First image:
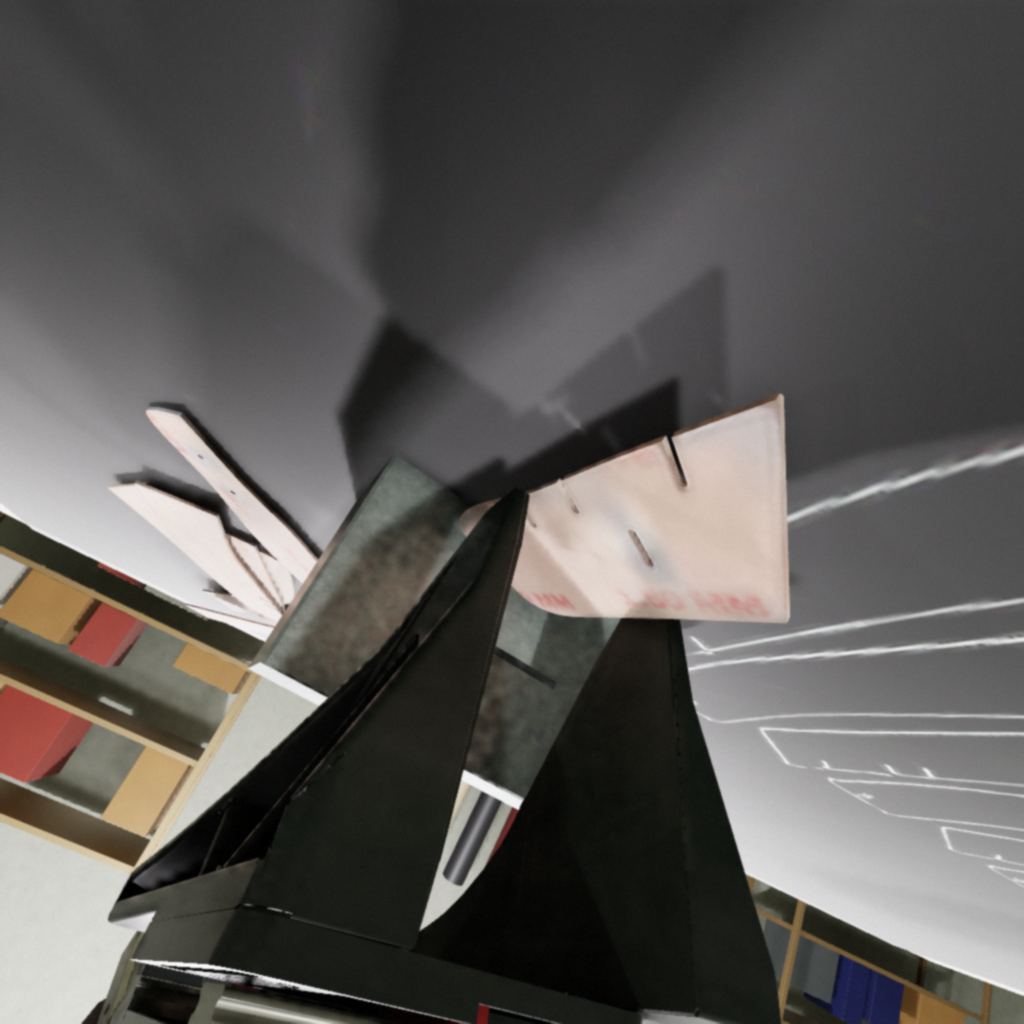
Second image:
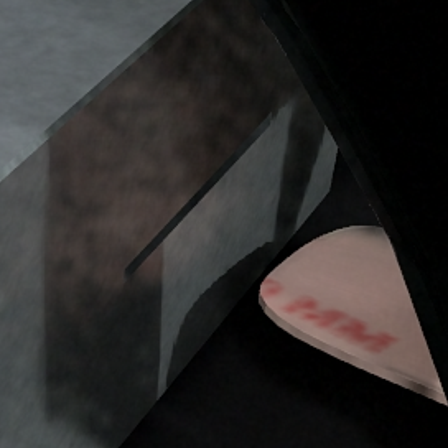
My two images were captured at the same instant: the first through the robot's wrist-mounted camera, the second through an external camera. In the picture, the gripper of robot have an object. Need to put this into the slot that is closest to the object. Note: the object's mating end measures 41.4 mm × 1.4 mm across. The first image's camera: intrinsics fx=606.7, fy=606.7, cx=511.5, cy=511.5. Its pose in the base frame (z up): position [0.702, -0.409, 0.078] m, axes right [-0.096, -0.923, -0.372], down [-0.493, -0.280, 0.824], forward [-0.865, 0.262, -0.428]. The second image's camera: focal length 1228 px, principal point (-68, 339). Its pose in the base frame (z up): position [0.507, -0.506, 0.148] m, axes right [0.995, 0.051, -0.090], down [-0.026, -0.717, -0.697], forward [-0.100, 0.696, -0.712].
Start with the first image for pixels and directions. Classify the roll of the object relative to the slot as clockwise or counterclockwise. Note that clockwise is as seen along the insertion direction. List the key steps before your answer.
Across its leading end, its midline runs from (467, 538) to (527, 599)
Matched to the slot, that would run from (462, 545) to (532, 592)
So it's rolled about 12° clockwise
=> Clockwise
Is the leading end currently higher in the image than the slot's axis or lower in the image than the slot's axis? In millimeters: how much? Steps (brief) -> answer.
Leading end at (498, 569), slot at (498, 652)
Gap along the axis ≈ 8.9 mm
Pushed straight in, it lands at (485, 574)
Its miss has a component of 78.2 px toward the top of the picture
Scale that way ≈ 3.4 px/mm
Offset = 78.2 / 3.4 = 23.0 mm
=> 23.0 mm higher
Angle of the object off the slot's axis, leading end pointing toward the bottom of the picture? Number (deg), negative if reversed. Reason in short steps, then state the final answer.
Leading end at (498, 569)
50 mm back along its center line: (596, 545)
If it were straight, that would be at (593, 530)
The difference has a component of 15.2 px toward the bottom of the picture
At about 4.62 px/mm, that's 15.2 / 4.62 = 3.3 mm
Its tail end leans asin(3.3 / 50) = 4° that way, so its leading end points toward the top of the picture
=> -4
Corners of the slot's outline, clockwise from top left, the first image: (440, 612), (556, 682), (553, 689), (436, 619)
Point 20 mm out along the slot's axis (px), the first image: (529, 648)
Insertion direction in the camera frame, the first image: [-0.44, 0.25, 0.86]
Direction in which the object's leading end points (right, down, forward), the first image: [-0.44, 0.19, 0.88]
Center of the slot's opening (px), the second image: (202, 192)
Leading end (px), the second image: (289, 259)
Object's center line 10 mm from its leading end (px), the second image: (351, 281)
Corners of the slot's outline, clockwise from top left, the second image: (271, 111), (269, 125), (123, 283), (124, 269)
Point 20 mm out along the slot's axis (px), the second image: (339, 241)
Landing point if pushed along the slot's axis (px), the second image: (235, 239)
